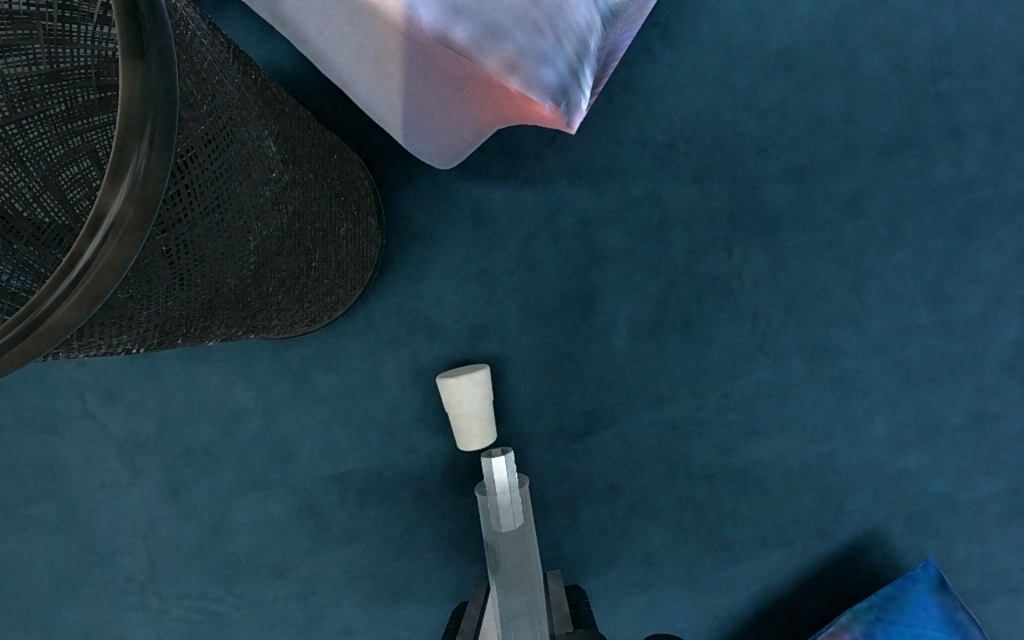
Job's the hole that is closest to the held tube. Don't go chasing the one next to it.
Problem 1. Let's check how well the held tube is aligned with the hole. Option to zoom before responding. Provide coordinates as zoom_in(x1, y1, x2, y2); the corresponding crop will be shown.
zoom_in(410, 420, 570, 580)
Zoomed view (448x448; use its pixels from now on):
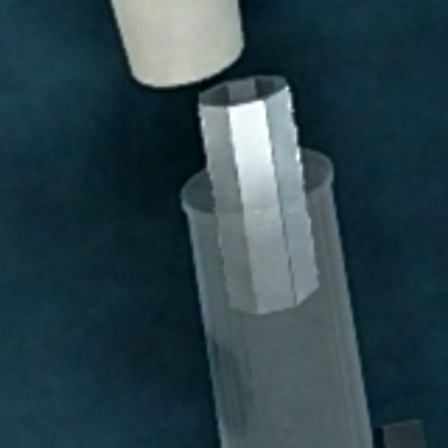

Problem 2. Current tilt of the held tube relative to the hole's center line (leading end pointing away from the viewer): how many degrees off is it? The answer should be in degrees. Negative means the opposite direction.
8

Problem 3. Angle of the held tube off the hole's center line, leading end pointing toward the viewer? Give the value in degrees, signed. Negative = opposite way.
-8

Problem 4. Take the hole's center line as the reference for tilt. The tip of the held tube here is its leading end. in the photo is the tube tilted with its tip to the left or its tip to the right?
right

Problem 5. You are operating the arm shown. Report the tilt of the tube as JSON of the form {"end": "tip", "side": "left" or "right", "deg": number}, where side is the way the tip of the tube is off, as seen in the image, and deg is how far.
{"end": "tip", "side": "right", "deg": 3}

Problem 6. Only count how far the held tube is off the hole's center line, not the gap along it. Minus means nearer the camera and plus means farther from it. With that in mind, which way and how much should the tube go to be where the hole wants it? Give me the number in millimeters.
+2.4 mm

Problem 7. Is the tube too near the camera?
Yes

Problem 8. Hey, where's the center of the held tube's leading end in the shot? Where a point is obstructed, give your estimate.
(242, 90)

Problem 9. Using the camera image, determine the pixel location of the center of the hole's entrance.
(189, 61)

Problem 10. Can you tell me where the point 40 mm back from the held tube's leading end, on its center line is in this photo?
(293, 416)

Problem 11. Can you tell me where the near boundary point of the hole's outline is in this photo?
(192, 81)

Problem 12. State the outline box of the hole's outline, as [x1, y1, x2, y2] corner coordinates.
[140, 39, 236, 85]

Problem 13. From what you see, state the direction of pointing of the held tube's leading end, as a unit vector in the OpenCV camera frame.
[-0.16, -0.98, 0.10]

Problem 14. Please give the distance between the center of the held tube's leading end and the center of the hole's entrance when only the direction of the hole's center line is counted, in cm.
0.46 cm

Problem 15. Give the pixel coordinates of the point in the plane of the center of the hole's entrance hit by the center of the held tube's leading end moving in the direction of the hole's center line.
(235, 56)
